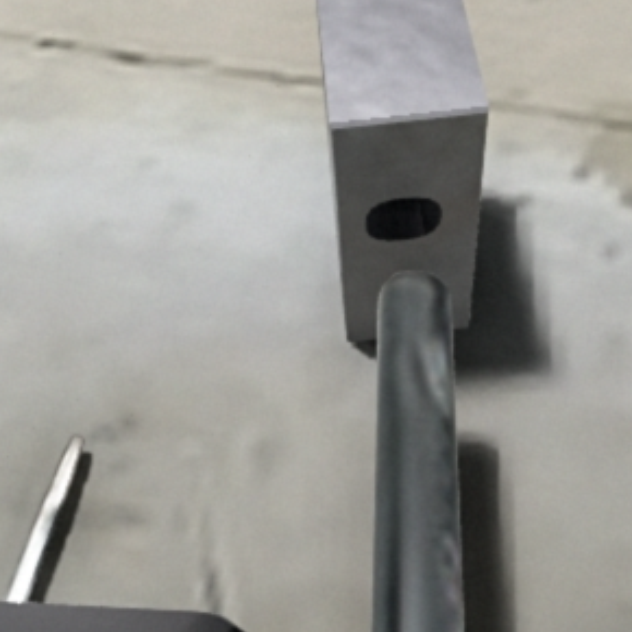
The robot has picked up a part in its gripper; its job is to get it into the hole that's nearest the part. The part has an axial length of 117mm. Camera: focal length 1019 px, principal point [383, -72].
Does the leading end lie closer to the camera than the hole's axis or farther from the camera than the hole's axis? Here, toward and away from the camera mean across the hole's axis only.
closer
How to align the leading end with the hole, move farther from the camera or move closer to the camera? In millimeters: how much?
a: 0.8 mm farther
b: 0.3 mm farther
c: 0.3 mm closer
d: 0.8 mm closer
a
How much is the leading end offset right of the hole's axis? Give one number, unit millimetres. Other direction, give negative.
0.1
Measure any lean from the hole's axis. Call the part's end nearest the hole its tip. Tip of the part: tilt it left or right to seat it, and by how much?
Left by 8°
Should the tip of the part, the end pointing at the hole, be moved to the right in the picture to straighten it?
No
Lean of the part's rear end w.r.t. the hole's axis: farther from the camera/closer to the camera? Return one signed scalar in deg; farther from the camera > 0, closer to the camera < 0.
-6
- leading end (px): [414, 283]
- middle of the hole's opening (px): [403, 219]
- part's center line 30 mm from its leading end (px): [416, 549]
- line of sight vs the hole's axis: 59°
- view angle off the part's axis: 57°
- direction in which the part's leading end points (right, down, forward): [0.02, -0.61, 0.79]
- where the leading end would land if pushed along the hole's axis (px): [403, 216]
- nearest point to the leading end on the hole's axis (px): [414, 287]
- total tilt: 9°
